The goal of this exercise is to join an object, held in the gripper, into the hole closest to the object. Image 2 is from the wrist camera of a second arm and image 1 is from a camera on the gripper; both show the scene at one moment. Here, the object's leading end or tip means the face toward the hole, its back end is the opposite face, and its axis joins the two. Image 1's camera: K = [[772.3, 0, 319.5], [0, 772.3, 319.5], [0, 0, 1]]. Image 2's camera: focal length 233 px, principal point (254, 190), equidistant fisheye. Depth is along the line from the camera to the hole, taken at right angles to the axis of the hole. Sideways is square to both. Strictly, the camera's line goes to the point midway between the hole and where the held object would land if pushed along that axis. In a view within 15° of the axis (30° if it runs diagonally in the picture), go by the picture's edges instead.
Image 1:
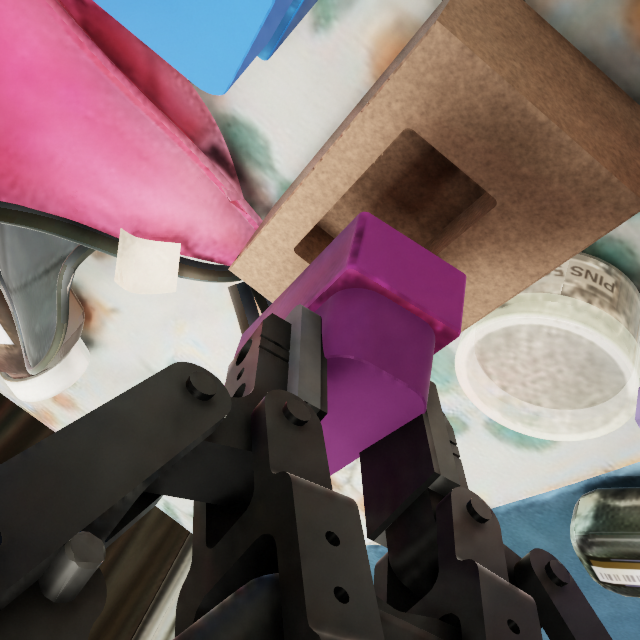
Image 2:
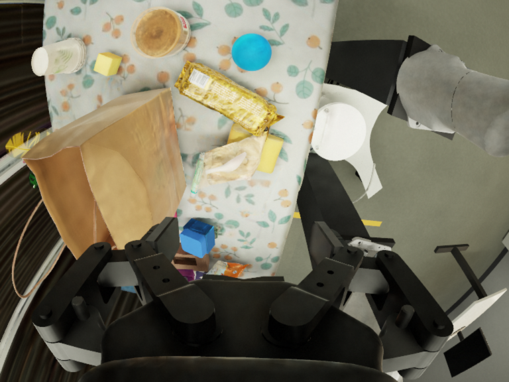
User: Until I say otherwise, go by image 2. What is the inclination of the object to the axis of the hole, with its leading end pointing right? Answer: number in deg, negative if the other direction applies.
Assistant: -7

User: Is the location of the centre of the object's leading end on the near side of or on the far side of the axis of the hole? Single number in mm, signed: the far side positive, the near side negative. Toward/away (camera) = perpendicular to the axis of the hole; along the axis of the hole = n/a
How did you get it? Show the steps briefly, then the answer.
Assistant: Image 2: leading end at (181, 271), hole at (184, 261)
Image 1: leading end at (344, 309), hole at (386, 228)
Let g be the gap along the axis, d the offset away from image 2's camera, and s the offset to the right in image 2
s ≈ 0.3 mm
In image 2 it looks 28.7 mm out along the axis: 0.8 g + 0.6 d = 28.7
In image 1 it looks 0.3 mm across the axis (right is positive): 0.84 d + 0.55 s = 0.3
Solving: g = 35.8 mm, d = 0.2 mm
Final answer: 0.2

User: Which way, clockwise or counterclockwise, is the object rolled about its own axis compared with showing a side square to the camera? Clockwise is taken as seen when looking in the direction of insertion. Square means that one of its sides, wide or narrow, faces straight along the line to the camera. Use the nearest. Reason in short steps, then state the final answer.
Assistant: Across its leading end, its midline runs from (170, 271) to (194, 272)
Square to the camera, that would run from (169, 269) to (194, 273)
So it's rolled about 15° counterclockwise
Final answer: Counterclockwise

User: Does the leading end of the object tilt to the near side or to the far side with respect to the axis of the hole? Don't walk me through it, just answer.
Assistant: Near side

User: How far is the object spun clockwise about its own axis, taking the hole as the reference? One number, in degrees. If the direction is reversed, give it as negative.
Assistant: 0
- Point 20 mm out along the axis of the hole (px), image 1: (363, 271)
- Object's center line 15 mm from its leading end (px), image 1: (334, 352)
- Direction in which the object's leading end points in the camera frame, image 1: [0.20, -0.73, 0.65]
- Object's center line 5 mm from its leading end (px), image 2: (181, 273)
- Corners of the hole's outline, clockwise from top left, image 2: (171, 256), (195, 258), (197, 265), (174, 263)
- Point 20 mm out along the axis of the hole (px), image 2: (183, 266)
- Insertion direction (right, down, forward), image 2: [0.00, -0.56, 0.83]
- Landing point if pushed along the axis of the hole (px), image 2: (184, 261)
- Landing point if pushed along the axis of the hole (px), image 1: (387, 229)

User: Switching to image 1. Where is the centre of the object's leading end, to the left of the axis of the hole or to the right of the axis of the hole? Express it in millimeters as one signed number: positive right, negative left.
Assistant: 0.3
